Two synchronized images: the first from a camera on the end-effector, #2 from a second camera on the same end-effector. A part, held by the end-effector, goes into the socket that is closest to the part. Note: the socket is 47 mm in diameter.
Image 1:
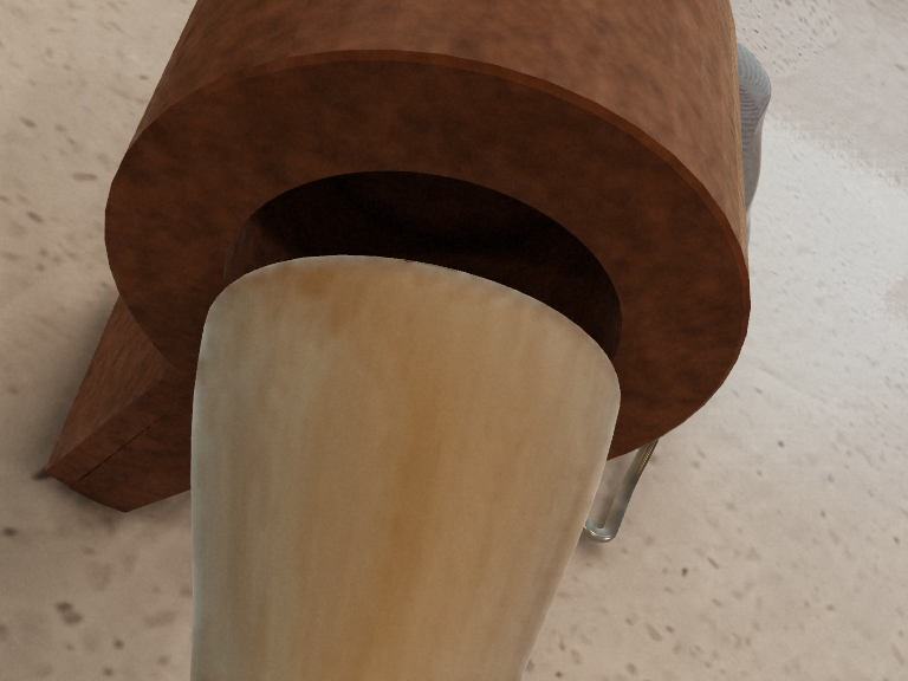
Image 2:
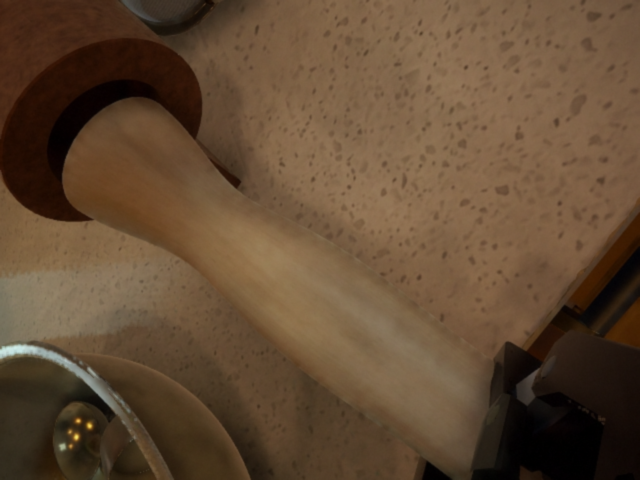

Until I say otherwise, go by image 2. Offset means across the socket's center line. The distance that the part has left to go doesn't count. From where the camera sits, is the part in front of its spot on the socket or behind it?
in front
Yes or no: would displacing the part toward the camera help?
No
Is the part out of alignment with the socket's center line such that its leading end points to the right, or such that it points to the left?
Left
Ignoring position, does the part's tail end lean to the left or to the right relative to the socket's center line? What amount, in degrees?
10° right
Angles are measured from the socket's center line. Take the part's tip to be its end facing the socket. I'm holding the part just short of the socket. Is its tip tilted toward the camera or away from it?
Toward the camera.
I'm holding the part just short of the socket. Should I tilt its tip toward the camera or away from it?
Away from the camera.
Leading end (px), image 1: (415,346)
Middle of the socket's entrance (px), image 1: (420,317)
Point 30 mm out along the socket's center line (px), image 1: (377,545)
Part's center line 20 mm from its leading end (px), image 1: (381,517)
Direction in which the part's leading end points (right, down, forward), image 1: [0.16, -0.89, 0.43]
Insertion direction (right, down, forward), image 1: [0.13, -0.78, 0.61]
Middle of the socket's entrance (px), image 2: (113,139)
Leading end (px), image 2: (114,153)
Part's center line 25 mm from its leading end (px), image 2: (166,191)
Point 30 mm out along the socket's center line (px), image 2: (160,190)
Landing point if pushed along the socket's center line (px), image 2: (103,141)
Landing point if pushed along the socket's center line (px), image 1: (425,298)
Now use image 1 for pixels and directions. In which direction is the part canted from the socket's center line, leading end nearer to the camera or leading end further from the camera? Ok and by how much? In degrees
12° nearer
